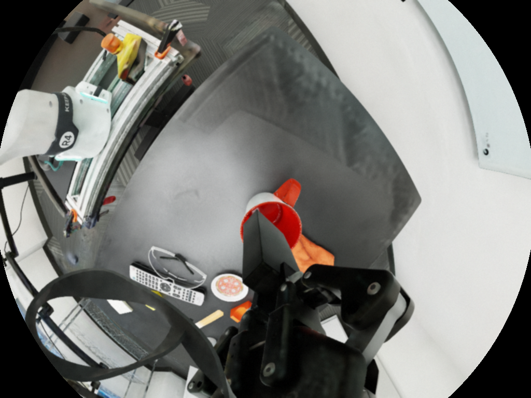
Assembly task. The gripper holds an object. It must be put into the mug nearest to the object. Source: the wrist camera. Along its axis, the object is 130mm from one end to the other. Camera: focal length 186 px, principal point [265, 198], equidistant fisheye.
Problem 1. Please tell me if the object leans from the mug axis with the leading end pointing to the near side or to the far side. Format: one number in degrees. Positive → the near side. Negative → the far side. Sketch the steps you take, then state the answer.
If it were straight, the object would be seen about 22° from end-on
It's seen about 23° from end-on
Its tail end leans 23 - 22 = 1° to the far side, so its leading end points to the near side
=> 1
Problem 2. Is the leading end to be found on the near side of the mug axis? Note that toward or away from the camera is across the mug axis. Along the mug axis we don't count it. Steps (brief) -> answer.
Leading end at [263, 228], mug at [271, 232]
Gap along the axis ≈ 3.1 mm
Pushed straight in, it lands at [263, 228]
Its miss has a component of 5.9 px to the near side
Scale that way ≈ 0.64 px/mm
Offset = 5.9 / 0.64 = 9.2 mm
=> yes
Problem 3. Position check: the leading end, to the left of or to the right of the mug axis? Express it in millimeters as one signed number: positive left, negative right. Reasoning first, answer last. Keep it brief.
Leading end at [263, 228], mug at [271, 232]
Gap along the axis ≈ 3.1 mm
Pushed straight in, it lands at [263, 228]
Its miss has a component of 6.8 px left
Scale that way ≈ 0.7 px/mm
Offset = 6.8 / 0.7 = 9.7 mm
=> 9.7
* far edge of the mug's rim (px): [277, 256]
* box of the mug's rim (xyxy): [242, 203, 299, 257]
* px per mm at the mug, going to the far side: 0.6
